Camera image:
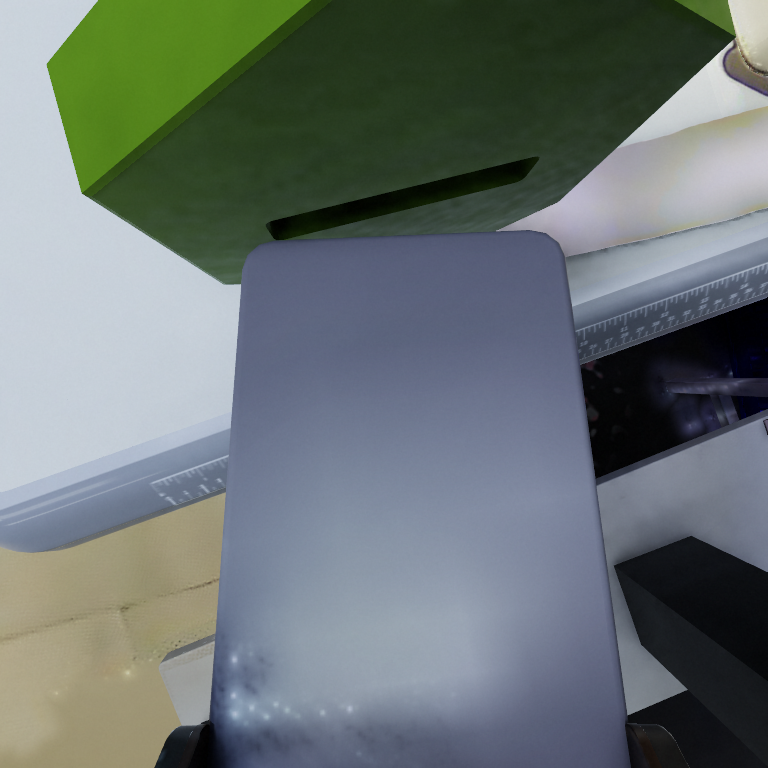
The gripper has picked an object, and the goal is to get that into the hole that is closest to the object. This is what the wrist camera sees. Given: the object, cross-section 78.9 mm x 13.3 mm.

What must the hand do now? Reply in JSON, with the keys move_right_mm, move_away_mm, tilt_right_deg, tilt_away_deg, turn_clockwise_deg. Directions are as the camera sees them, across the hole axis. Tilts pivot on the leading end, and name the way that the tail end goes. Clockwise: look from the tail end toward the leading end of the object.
{"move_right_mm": 3.7, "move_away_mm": 17.7, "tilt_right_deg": 11, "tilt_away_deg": 17, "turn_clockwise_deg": 3}

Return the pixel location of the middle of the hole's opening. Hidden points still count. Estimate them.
(402,200)

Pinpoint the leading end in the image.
(400,246)

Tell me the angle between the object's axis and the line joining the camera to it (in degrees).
58°

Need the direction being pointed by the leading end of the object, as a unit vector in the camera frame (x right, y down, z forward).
[-0.02, -0.97, 0.24]

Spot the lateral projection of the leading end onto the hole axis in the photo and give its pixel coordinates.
(417,258)

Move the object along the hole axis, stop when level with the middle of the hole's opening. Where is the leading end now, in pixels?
(383,178)
